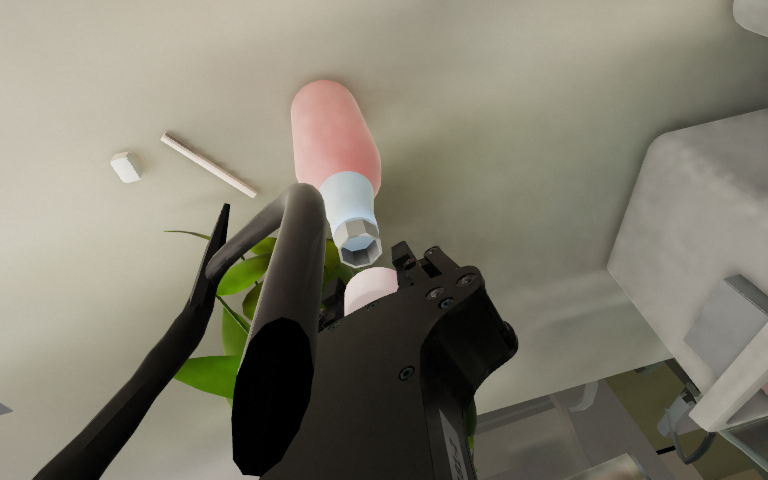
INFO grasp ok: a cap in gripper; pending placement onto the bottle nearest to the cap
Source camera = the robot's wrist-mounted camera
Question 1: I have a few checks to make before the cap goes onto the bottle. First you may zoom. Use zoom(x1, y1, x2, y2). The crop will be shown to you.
zoom(290, 190, 450, 350)
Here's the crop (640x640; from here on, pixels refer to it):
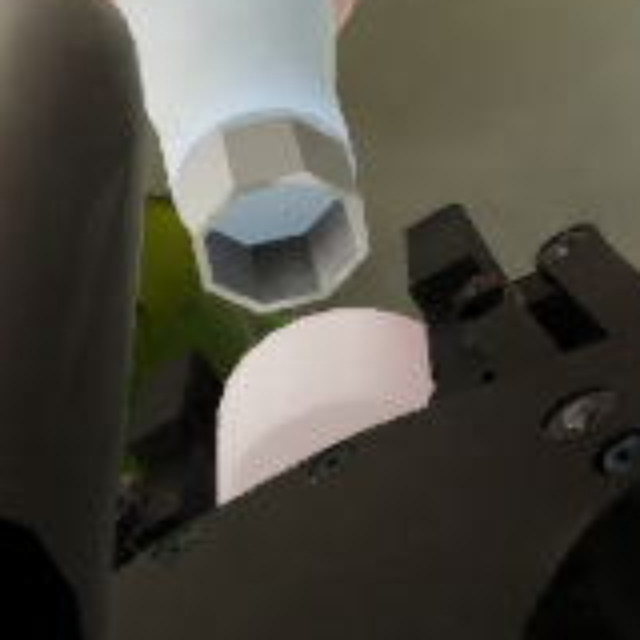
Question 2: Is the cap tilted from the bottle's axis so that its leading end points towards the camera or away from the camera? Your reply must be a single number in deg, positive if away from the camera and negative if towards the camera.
13.4
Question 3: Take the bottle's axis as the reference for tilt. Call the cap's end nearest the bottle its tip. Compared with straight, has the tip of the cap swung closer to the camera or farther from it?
farther
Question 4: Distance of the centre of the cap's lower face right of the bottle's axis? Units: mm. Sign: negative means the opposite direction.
2.4
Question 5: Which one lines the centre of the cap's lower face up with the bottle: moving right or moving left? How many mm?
2.4 mm left
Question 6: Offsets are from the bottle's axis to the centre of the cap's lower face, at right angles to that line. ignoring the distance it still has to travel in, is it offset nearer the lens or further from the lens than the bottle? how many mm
nearer the lens, 4.7 mm
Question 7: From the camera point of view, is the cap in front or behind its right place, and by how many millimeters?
In front, 4.7 mm
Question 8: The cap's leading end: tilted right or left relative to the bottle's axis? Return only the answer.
Right
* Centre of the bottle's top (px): [282, 244]
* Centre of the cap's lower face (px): [350, 421]
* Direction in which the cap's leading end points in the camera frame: [-0.09, -0.46, 0.89]
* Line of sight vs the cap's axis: 35.7 degrees
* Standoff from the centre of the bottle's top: 37.3 mm
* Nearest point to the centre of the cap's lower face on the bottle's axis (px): [337, 453]
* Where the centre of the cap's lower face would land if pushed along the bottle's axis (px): [293, 214]
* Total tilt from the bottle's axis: 14.3 degrees
